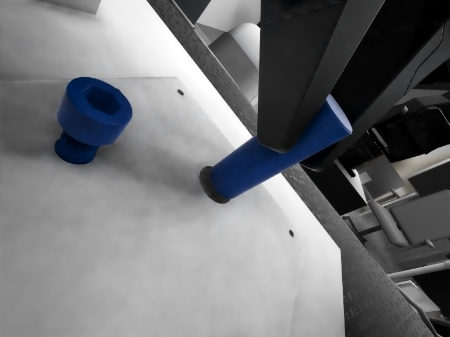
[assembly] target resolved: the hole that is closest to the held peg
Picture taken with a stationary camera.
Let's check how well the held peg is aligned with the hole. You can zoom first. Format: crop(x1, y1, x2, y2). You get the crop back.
crop(180, 70, 390, 280)
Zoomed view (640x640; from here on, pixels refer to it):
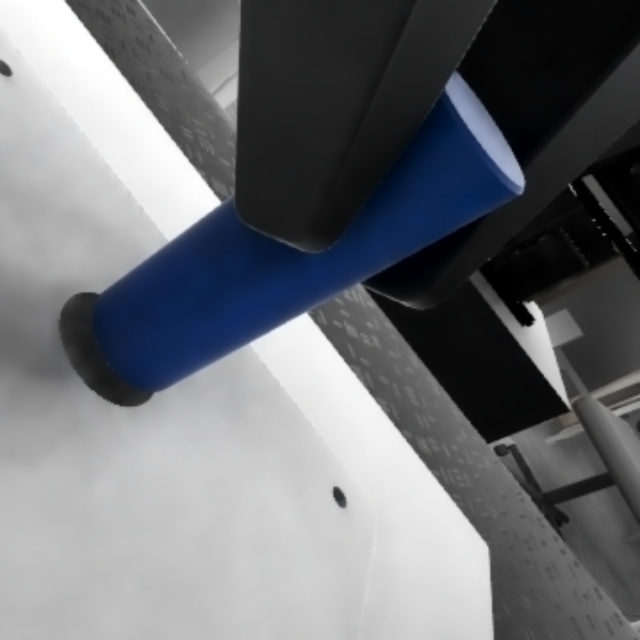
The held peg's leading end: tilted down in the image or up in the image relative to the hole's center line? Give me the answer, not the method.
Up
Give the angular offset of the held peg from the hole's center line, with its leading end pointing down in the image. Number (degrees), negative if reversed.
-2
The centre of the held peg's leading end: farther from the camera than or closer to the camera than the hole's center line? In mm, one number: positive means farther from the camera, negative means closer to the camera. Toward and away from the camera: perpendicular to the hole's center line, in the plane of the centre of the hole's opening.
3.4
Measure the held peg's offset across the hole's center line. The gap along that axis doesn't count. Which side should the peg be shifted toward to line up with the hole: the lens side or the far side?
the lens side
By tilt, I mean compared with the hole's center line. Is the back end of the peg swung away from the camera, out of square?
No
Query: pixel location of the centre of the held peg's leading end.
(135, 339)
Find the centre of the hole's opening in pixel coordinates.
(111, 347)
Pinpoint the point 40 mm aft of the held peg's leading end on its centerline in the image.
(391, 175)
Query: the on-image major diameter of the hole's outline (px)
128 px
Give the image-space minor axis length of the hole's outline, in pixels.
78 px
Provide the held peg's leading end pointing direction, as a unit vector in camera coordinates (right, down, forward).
[-0.65, 0.45, 0.61]
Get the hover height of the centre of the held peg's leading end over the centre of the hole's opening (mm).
1.6 mm
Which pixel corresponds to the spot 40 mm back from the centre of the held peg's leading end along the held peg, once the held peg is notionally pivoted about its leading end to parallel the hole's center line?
(389, 161)
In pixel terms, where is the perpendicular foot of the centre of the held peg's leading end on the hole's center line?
(119, 341)
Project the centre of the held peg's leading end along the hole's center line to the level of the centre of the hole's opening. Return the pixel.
(127, 344)
